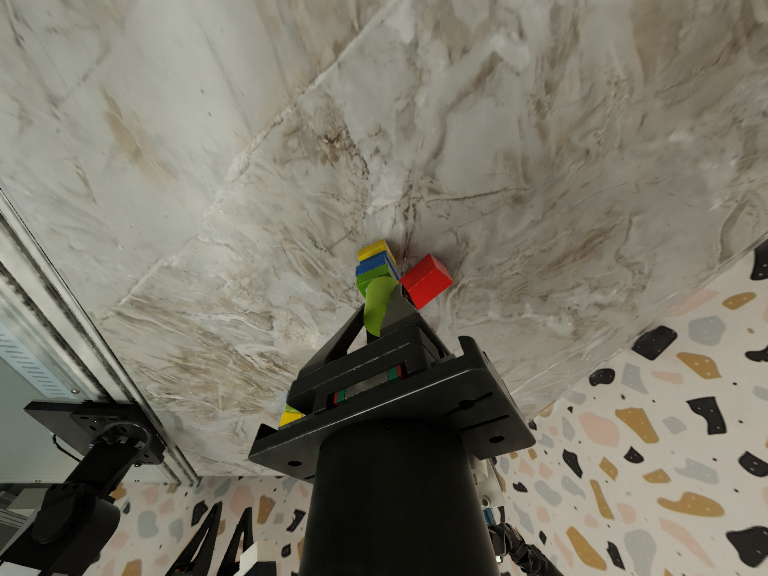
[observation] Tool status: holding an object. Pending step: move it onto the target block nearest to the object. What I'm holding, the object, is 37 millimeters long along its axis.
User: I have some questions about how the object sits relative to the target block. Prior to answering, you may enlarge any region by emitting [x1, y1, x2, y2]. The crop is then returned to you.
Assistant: [340, 240, 440, 340]
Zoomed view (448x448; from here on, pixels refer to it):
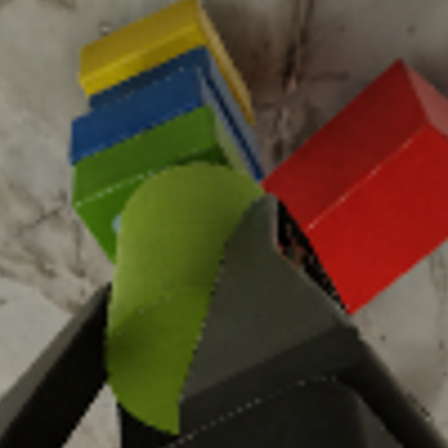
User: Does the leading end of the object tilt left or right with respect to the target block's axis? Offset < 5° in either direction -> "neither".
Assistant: neither
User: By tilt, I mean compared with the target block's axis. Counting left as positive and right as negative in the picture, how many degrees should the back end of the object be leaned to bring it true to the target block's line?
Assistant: -3.5°
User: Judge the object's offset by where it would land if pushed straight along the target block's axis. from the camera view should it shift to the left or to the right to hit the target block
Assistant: to the left
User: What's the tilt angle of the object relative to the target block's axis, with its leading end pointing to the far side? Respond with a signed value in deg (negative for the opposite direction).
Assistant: 5.4
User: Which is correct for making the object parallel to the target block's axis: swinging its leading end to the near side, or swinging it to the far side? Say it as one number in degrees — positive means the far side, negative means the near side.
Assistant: -5.4
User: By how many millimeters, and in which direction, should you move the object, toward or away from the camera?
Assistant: 2.1 mm away from the camera
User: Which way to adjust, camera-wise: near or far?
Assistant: Far.
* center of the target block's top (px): (177, 231)
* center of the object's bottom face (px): (200, 230)
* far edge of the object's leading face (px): (205, 295)
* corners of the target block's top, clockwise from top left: (67, 206), (213, 141), (281, 256), (144, 312)
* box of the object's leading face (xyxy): [119, 160, 280, 295]
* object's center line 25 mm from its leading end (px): (199, 317)
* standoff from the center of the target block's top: 3.0 mm
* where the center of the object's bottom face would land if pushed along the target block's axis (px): (199, 220)
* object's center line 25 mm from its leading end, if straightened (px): (210, 327)
